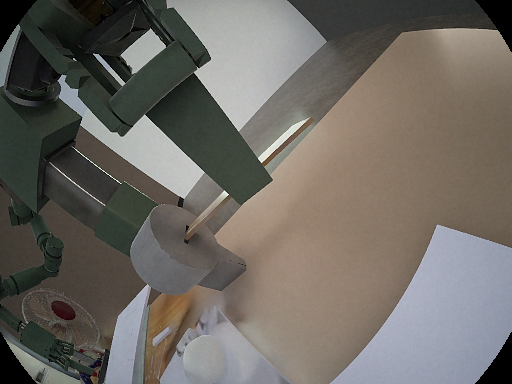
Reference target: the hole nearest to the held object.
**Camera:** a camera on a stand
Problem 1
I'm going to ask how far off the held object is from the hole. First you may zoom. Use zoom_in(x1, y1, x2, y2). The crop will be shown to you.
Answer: zoom_in(150, 180, 250, 280)
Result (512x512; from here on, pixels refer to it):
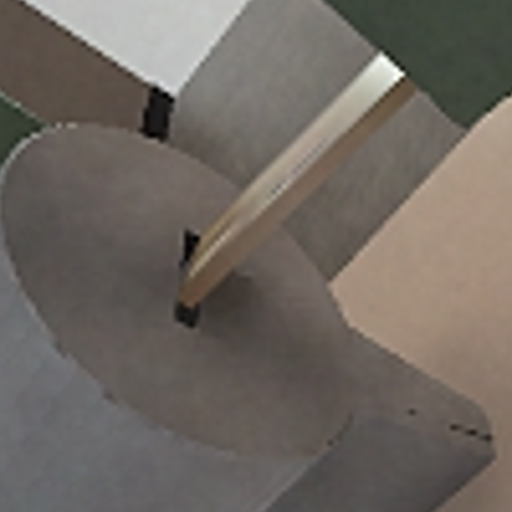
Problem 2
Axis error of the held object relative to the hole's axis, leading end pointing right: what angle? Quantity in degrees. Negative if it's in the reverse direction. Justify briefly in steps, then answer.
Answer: Leading end at (193,273)
30 mm back along its center line: (337,129)
If it were straight, that would be at (320,120)
The difference has a component of 19.0 px right
At about 7.89 px/mm, that's 19.0 / 7.89 = 2.4 mm
Its tail end leans asin(2.4 / 30) = 5° that way, so its leading end points left
=> -5
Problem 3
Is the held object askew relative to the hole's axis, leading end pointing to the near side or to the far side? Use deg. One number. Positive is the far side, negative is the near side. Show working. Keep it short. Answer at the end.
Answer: If it were straight, the held object would be seen about 56° from end-on
It's seen about 60° from end-on
Its tail end leans 60 - 56 = 4° to the far side, so its leading end points to the near side
=> -4
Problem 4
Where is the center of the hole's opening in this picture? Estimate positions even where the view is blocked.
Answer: (190,277)
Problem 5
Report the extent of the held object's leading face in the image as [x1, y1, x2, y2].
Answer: [171, 236, 212, 314]
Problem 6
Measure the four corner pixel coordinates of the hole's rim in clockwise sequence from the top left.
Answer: (185,229), (205,240), (196,331), (174,319)
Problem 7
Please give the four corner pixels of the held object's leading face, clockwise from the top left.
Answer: (199,236), (212,247), (186,314), (171,302)
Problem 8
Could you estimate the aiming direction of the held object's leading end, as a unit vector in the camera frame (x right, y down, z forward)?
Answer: [-0.72, 0.68, 0.14]
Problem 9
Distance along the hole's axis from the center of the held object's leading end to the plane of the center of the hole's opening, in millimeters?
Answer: 0.7 mm
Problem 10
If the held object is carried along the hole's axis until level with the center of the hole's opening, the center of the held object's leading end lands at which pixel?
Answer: (190,276)
